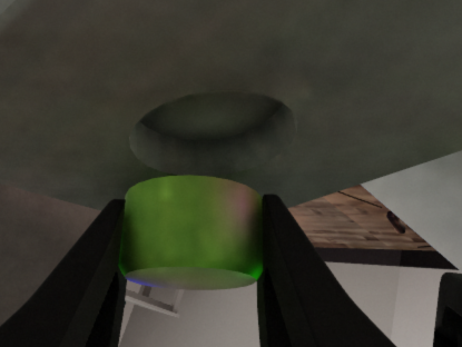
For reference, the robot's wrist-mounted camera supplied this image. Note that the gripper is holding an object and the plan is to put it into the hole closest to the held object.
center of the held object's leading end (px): (194, 202)
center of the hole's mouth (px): (214, 140)
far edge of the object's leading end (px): (198, 222)
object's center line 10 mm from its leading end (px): (192, 246)
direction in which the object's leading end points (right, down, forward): [0.02, -0.91, 0.42]
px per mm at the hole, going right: 4.8
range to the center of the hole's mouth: 8.7 cm
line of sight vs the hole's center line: 61 deg
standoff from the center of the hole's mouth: 8 mm
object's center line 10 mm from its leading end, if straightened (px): (198, 246)
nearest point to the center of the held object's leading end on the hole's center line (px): (218, 177)
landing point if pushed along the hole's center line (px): (191, 168)
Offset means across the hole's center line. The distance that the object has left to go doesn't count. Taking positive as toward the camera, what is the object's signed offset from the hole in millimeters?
-12 mm
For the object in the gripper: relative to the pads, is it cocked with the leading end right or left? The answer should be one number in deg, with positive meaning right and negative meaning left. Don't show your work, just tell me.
0
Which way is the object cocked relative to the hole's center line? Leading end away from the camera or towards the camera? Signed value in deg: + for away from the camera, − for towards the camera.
-1
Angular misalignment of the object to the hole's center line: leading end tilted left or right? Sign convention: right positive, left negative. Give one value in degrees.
7
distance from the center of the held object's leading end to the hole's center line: 13 mm
